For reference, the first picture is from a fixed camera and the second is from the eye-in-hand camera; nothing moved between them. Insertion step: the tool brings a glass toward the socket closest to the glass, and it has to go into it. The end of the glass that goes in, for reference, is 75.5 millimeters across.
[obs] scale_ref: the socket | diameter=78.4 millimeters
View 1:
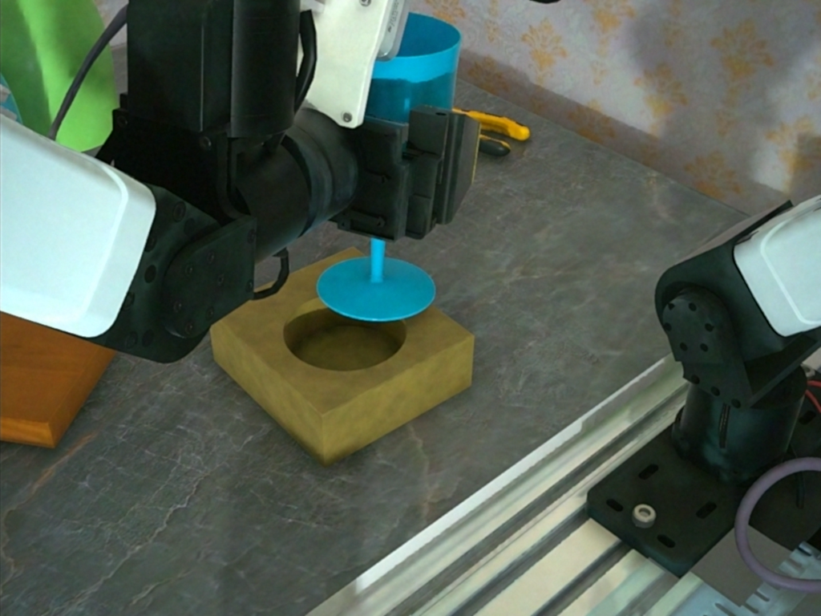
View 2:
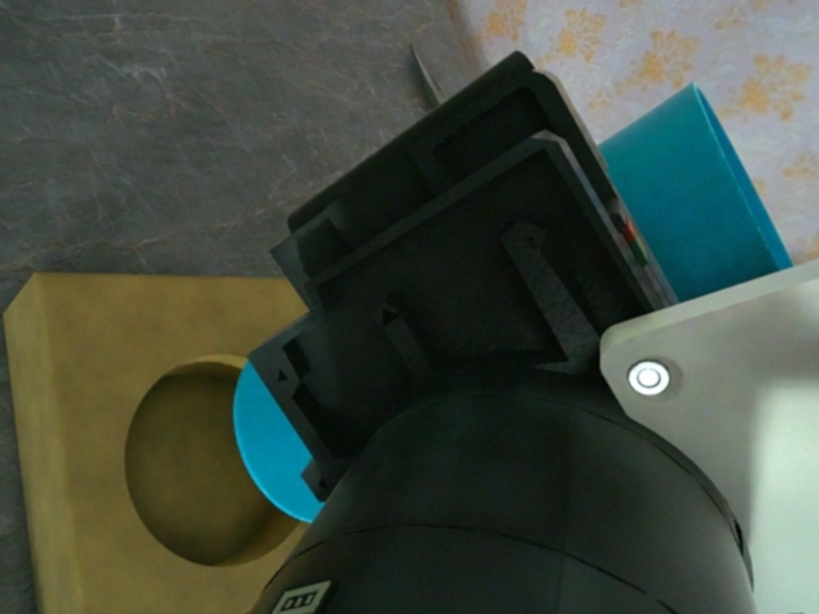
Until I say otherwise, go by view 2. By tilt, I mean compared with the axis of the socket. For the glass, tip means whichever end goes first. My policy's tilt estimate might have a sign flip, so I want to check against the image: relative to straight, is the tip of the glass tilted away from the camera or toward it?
The tip is tilted toward the camera.
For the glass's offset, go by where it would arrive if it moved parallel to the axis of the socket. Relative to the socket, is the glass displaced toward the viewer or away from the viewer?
Away from the viewer
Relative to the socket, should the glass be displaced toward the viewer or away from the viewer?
Toward the viewer
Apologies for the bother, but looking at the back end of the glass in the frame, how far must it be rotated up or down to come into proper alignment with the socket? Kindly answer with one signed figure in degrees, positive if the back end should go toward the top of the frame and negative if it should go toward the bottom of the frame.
-2°
